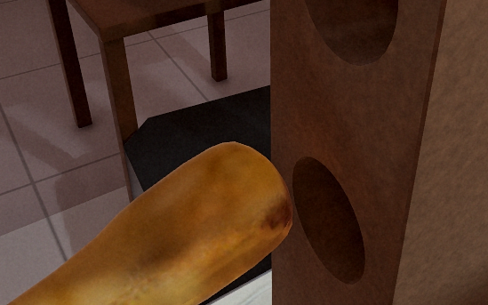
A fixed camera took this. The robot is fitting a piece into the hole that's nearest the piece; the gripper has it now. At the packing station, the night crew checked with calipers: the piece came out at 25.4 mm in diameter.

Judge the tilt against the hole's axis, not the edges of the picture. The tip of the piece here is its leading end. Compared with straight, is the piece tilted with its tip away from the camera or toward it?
It's tilted with its tip toward the camera.
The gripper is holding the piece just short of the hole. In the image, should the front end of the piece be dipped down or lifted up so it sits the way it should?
down
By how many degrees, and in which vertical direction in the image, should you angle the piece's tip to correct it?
14° down
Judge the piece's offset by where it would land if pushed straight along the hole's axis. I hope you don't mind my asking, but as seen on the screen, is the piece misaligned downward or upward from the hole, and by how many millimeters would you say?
Upward, 13.4 mm
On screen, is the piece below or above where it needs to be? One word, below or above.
above
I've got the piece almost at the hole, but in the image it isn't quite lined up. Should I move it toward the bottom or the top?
bottom
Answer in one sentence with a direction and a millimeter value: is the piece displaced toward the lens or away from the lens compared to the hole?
It is displaced 6.3 mm toward the lens.
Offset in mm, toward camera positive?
6.3 mm
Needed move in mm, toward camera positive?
-6.3 mm
